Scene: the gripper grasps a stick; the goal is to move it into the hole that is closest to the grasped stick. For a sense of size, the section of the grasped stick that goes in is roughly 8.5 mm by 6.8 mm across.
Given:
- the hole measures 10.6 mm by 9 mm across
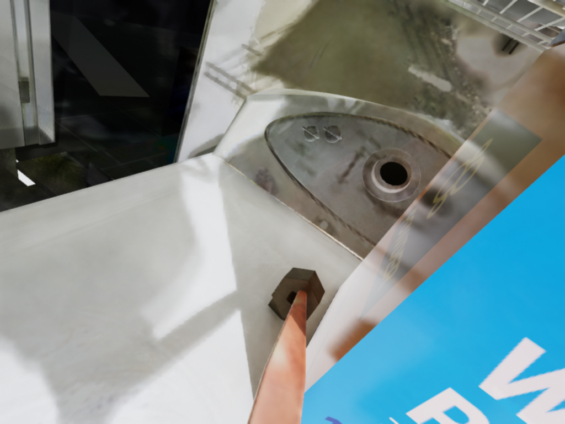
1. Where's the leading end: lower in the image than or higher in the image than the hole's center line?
Higher
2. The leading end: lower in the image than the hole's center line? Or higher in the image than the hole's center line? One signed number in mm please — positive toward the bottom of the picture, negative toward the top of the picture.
-5.1
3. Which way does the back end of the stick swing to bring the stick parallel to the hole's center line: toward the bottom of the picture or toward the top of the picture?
Up
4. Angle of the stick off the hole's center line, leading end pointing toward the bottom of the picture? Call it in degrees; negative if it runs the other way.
-3
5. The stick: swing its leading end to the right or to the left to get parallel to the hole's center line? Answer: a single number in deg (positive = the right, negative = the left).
+8
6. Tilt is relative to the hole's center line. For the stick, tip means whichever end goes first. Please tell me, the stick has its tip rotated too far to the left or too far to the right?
Too far to the left.
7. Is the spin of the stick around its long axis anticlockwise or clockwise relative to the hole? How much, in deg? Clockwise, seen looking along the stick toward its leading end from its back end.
15 deg anticlockwise
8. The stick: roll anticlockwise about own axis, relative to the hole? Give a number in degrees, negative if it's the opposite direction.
+15
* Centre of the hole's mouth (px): [294, 299]
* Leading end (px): [301, 294]
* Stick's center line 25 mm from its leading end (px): [297, 311]
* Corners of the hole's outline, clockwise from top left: [292, 290], [304, 299], [297, 308], [285, 299]
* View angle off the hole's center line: 27 deg
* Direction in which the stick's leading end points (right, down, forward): [0.16, -0.14, 0.98]
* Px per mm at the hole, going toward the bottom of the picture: 1.4
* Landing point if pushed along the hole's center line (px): [302, 293]
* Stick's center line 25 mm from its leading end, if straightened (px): [291, 309]
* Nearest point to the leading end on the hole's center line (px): [293, 300]
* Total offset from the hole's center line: 7.6 mm
